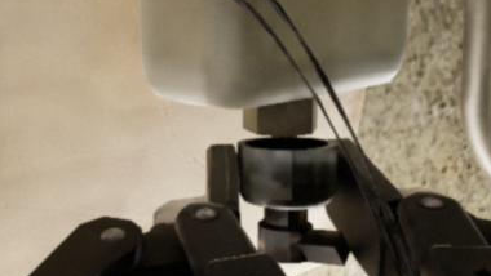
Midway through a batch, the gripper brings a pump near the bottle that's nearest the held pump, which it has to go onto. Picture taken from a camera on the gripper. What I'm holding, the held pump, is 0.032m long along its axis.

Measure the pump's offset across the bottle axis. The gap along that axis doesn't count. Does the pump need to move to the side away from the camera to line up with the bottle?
Yes

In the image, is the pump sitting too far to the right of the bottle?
Yes

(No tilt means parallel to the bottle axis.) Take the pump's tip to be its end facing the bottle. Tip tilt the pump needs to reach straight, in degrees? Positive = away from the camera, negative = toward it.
-5°

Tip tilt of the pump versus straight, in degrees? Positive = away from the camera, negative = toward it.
+5°

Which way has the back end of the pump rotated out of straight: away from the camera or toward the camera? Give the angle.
Toward the camera, 5°
